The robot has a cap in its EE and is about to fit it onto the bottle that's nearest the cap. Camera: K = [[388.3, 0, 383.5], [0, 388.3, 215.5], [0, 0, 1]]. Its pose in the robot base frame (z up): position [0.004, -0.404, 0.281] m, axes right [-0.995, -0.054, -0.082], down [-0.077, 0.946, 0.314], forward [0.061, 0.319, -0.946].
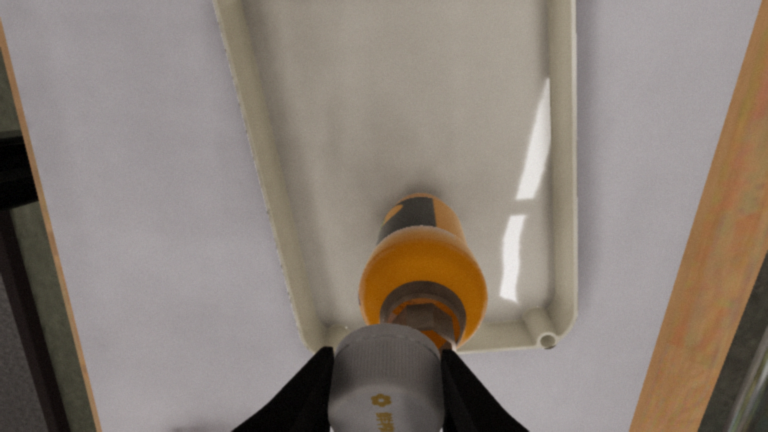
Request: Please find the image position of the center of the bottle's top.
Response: (423, 356)
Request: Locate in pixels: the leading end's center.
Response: (387, 360)
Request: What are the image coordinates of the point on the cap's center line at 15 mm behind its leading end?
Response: (386, 408)
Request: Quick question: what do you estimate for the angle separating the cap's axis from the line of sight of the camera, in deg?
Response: 52 degrees
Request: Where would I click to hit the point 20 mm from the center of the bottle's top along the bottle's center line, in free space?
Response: (424, 397)
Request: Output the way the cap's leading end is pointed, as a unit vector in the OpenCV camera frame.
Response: [0.03, -0.52, 0.86]
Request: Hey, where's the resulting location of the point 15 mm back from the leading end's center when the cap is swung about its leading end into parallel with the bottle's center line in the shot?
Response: (383, 398)
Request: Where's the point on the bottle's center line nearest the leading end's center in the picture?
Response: (424, 407)
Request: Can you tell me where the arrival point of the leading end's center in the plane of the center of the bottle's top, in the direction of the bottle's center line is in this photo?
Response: (392, 315)
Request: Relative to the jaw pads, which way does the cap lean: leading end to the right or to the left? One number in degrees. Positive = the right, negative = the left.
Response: 0
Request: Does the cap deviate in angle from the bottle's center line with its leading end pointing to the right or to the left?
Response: left
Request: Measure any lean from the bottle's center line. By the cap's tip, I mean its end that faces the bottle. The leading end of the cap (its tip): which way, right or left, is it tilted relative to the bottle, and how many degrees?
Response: Left, 3°
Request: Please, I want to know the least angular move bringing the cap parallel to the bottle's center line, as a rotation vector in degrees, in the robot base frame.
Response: [13, 4, 0]
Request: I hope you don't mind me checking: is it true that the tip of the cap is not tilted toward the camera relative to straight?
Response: No
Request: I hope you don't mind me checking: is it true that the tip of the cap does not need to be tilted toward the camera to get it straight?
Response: Yes
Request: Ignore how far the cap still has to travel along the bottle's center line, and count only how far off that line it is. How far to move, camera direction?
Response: 16.5 mm away from the camera.
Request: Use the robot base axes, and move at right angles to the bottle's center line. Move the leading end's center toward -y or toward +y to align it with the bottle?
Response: +y
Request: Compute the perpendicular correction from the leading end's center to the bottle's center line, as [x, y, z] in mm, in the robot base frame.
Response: [-12.4, 16.0, 0.0]
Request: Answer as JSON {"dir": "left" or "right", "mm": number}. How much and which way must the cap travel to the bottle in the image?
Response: {"dir": "right", "mm": 11.7}
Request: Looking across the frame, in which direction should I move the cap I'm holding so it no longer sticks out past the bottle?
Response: To the right.
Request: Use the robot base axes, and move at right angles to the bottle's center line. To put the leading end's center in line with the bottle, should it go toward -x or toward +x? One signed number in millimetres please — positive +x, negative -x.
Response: -12.4
